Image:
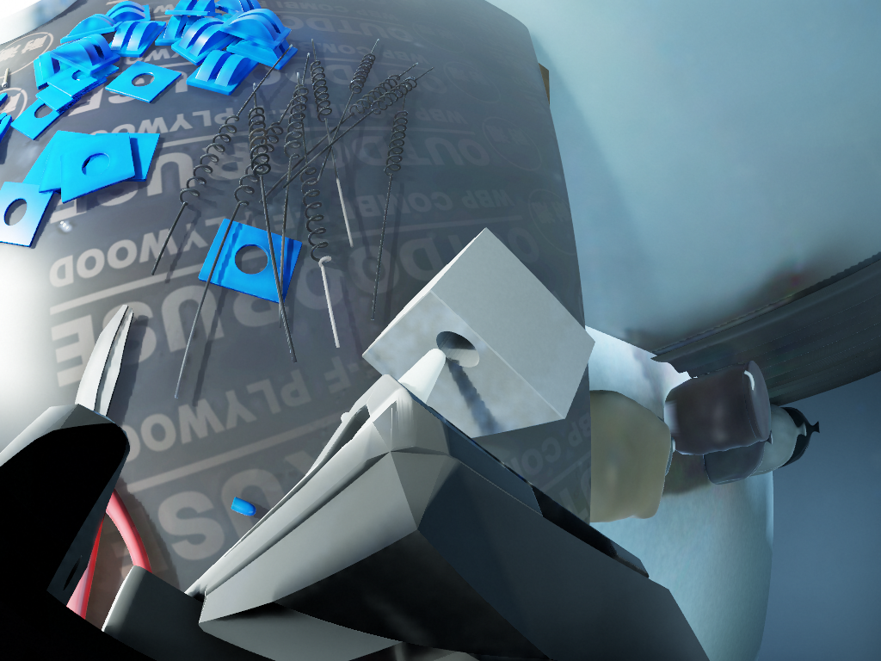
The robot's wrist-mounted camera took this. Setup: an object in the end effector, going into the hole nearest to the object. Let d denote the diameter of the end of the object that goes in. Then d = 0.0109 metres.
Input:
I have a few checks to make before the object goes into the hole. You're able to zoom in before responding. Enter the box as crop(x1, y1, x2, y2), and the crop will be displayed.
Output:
crop(410, 300, 520, 410)
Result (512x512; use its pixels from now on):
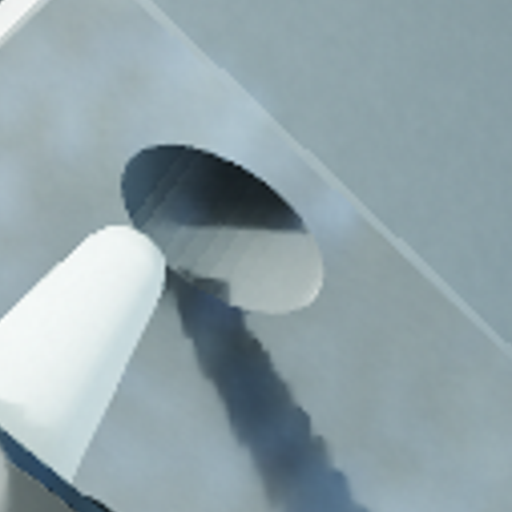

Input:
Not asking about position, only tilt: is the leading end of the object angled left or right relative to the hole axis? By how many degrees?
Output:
left, 1°

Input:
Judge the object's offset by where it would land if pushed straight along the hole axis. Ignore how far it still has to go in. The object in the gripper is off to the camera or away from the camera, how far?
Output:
Away from the camera, 3.9 mm.

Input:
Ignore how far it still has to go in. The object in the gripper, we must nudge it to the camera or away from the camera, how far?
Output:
To the camera, 3.9 mm.

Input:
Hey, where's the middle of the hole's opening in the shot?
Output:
(220,231)

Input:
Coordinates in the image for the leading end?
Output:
(139,244)

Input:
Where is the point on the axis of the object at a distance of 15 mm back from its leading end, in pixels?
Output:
(28,397)

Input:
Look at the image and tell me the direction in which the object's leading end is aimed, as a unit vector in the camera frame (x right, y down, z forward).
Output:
[0.50, -0.66, 0.56]

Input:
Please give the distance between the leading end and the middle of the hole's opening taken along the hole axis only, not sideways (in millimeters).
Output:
2.5 mm

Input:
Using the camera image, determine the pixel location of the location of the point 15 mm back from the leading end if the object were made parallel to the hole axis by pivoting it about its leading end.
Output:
(26,397)

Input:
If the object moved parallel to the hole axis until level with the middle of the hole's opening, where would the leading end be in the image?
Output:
(156,221)
